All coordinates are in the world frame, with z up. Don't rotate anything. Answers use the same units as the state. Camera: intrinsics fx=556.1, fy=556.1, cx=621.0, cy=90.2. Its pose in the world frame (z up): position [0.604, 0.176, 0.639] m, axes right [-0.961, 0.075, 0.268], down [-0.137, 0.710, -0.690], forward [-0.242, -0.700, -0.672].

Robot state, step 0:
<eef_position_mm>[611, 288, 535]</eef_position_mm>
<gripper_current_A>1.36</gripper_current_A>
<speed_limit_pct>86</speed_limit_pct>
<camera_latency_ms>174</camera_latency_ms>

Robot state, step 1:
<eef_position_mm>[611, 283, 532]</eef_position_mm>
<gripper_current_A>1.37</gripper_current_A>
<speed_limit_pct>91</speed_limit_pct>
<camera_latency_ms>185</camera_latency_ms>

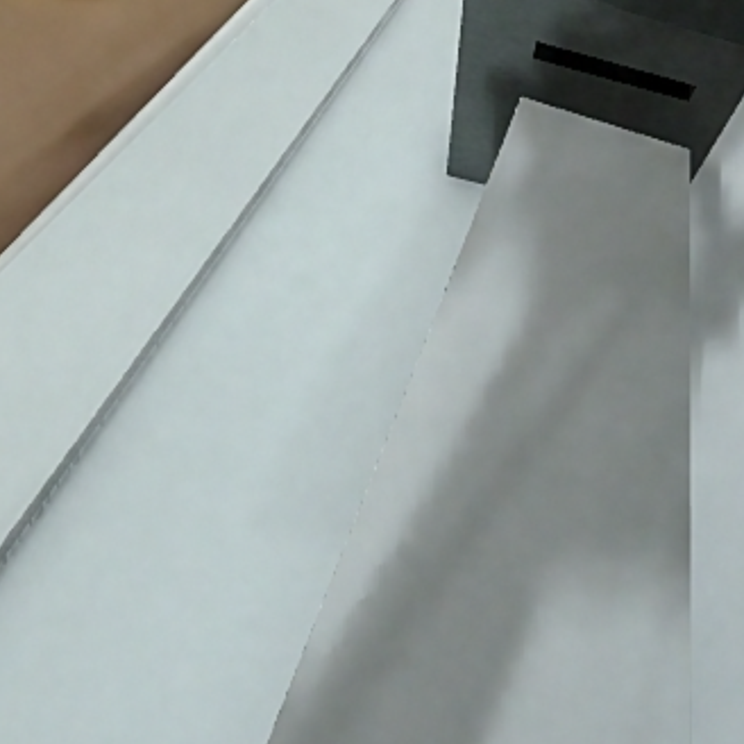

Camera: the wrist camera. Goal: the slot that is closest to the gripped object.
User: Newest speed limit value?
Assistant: 91%
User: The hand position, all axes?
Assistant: [611, 283, 532]
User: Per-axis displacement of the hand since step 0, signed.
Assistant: [0, -5, -3]
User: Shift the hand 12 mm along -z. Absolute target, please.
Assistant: [611, 283, 520]
